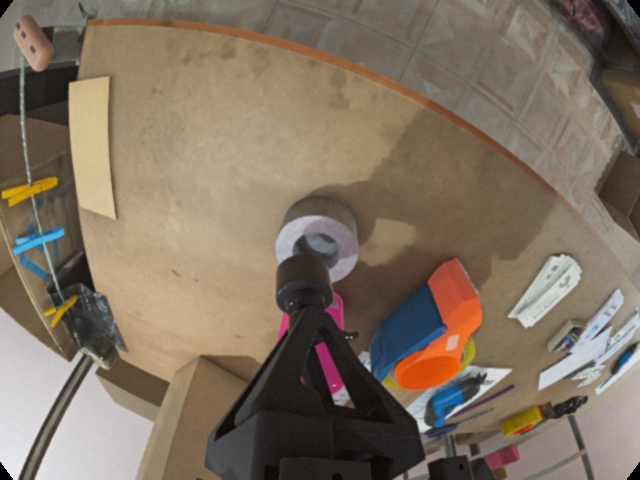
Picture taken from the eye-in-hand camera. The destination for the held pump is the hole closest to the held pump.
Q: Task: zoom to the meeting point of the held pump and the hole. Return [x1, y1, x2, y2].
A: [230, 200, 380, 350]
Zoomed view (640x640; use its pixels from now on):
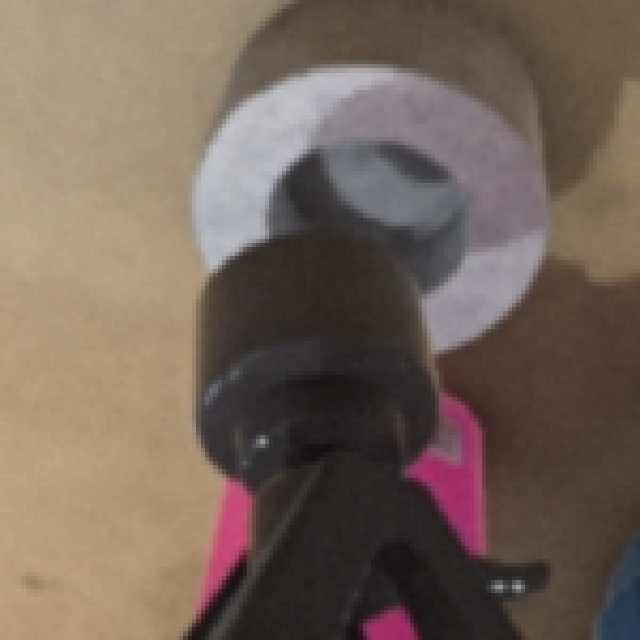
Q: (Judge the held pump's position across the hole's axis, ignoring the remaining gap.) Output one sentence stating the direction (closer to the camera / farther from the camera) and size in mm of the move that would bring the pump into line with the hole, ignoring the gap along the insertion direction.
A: Move it 1 mm farther from the camera.
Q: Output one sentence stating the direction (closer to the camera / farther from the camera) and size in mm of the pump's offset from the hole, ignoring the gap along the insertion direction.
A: The pump is 1 mm closer to the camera.
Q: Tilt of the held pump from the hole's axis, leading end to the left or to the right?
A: Left
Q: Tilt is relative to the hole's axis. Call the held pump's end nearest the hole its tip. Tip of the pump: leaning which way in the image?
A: Left
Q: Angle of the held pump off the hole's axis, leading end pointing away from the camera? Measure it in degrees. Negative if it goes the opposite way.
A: -3
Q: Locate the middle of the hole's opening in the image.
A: (367, 227)
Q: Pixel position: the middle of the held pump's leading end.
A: (308, 320)
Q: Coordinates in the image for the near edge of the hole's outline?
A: (381, 139)
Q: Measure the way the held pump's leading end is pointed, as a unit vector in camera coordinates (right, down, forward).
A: [-0.11, -0.59, 0.80]
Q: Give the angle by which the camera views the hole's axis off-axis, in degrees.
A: 35
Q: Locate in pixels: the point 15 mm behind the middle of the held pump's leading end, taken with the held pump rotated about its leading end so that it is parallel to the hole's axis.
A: (297, 386)
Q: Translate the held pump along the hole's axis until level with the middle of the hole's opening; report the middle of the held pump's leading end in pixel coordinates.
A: (326, 215)
